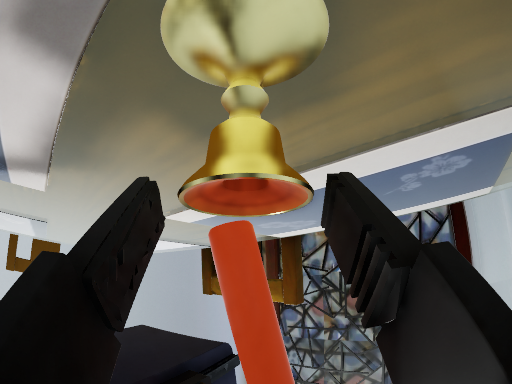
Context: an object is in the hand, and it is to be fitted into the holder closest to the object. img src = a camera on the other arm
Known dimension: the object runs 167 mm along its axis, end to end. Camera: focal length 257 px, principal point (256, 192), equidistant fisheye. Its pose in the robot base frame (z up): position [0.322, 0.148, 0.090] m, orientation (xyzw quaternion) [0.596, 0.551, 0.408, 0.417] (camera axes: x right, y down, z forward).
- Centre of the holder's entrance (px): (245, 202)
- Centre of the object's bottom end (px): (229, 226)
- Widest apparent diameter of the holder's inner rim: 120 px
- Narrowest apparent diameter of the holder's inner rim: 35 px
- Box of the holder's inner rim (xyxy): [185, 180, 305, 215]
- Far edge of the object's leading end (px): (230, 231)
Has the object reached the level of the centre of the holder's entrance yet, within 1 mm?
No
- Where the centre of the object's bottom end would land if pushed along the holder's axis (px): (229, 202)
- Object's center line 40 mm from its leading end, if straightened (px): (233, 381)
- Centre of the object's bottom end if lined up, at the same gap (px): (246, 226)
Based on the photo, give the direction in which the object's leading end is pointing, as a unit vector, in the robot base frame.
[-0.01, -0.22, -0.98]
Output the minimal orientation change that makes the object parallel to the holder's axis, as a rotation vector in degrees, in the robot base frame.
[13, -1, 0]
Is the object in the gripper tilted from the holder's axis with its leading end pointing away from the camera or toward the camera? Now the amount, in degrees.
Away, 1 deg
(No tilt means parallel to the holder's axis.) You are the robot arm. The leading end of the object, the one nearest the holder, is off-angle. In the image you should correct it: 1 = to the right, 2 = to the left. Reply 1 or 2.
1
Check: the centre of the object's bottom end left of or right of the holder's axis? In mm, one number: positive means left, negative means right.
4
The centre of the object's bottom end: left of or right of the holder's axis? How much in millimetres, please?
Left, 4 mm
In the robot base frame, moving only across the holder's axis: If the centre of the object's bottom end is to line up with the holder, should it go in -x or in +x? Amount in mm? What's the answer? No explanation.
0 mm
